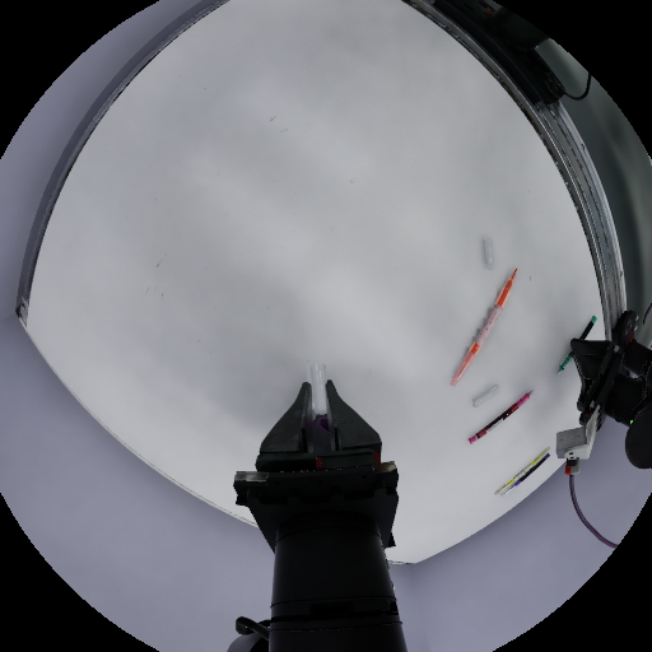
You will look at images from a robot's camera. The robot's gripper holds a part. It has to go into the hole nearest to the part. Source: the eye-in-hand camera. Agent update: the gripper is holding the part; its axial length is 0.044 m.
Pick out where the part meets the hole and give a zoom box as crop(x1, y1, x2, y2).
crop(250, 340, 380, 470)
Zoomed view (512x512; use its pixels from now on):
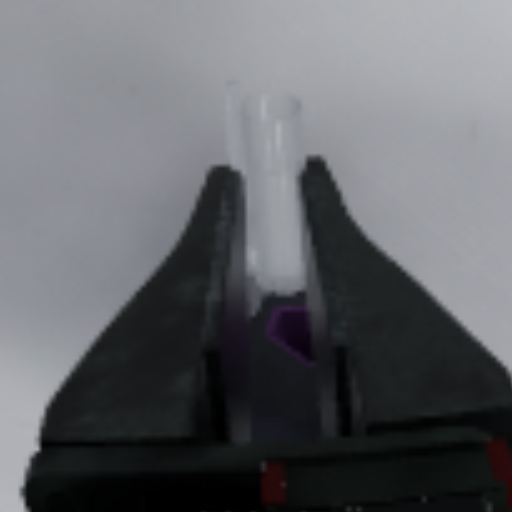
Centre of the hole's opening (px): (315,332)
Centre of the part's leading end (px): (277,275)
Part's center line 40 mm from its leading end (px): (261,103)
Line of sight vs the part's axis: 53°
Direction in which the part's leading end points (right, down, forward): [0.06, 0.95, 0.31]
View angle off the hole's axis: 34°
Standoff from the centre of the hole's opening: 18.6 mm
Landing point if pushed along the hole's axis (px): (281,326)

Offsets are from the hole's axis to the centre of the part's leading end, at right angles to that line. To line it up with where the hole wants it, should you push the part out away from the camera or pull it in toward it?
Pull in

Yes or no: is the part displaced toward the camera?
No

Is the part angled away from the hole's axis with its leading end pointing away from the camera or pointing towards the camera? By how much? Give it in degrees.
Towards, 15°
